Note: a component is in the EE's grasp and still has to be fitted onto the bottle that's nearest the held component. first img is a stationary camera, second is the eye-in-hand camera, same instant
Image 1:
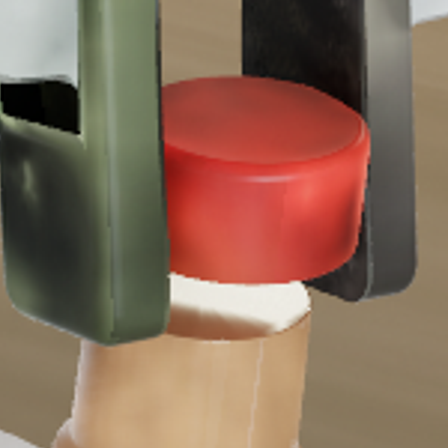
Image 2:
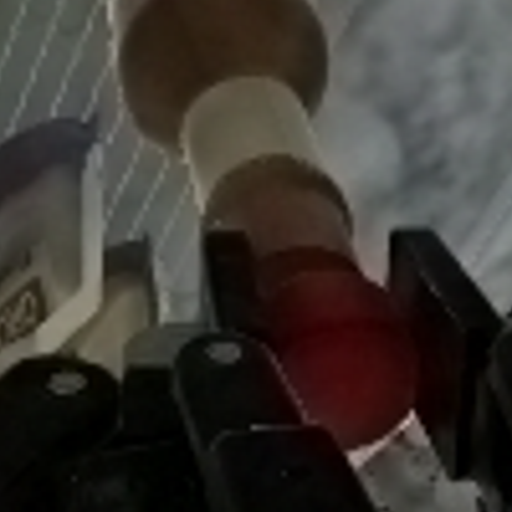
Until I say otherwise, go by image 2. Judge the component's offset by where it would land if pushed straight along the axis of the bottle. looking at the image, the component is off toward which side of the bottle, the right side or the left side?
the right side

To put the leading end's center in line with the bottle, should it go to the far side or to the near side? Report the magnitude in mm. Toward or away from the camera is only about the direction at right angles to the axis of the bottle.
Near side, 2.0 mm

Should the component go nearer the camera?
Yes
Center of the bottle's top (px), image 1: (200, 291)
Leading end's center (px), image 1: (235, 233)
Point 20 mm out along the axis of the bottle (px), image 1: (220, 106)
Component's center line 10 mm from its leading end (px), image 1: (241, 140)
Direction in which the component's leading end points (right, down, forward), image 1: [-0.04, 0.92, 0.38]
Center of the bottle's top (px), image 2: (298, 304)
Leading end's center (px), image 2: (322, 337)
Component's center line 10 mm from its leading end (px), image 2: (333, 381)
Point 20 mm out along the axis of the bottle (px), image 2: (323, 394)
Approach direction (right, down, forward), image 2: [-0.06, -0.47, 0.88]
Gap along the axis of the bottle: 6.4 mm
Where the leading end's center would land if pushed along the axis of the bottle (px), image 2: (314, 310)
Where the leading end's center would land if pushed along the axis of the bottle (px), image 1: (229, 292)
